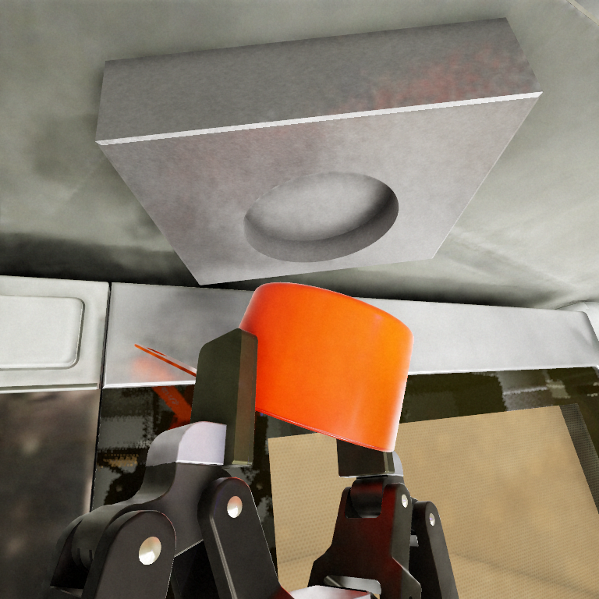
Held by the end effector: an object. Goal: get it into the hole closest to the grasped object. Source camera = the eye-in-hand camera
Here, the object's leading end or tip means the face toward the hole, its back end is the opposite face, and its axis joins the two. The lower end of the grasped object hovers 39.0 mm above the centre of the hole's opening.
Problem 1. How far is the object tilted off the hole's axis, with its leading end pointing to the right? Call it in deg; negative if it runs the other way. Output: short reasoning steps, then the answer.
Leading end at (332, 313)
30 mm back along its center line: (308, 392)
If it were straight, that would be at (345, 395)
The difference has a component of 36.1 px to the left
At about 2.85 px/mm, that's 36.1 / 2.85 = 12.7 mm
Its back end leans asin(12.7 / 30) = 25° that way, so its leading end points to the right
Answer: 25
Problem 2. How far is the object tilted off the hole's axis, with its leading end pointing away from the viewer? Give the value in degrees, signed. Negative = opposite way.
-3
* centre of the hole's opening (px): (320, 225)
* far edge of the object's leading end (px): (337, 331)
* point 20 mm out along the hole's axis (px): (327, 268)
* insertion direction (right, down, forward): [-0.11, -0.92, 0.37]
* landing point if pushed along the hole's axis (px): (319, 225)
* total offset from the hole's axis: 0.6 mm
